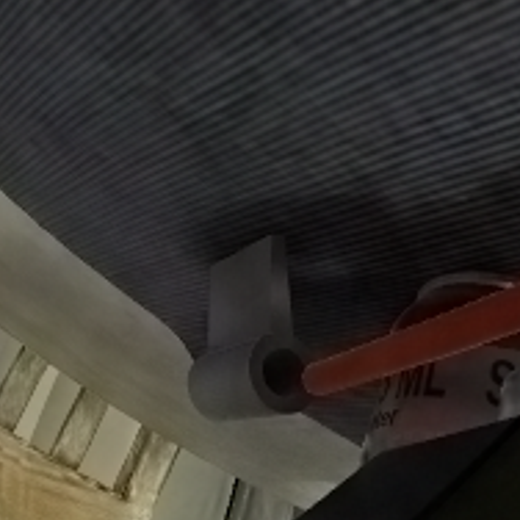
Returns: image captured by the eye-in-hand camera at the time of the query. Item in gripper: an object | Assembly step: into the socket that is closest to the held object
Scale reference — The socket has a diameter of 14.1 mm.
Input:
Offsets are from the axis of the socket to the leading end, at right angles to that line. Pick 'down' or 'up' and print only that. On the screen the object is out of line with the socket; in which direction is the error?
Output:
down

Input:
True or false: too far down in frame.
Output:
True

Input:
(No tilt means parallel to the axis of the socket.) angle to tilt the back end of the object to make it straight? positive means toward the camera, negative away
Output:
-3°

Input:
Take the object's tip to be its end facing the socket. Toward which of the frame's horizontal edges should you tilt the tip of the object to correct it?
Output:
Toward the top edge
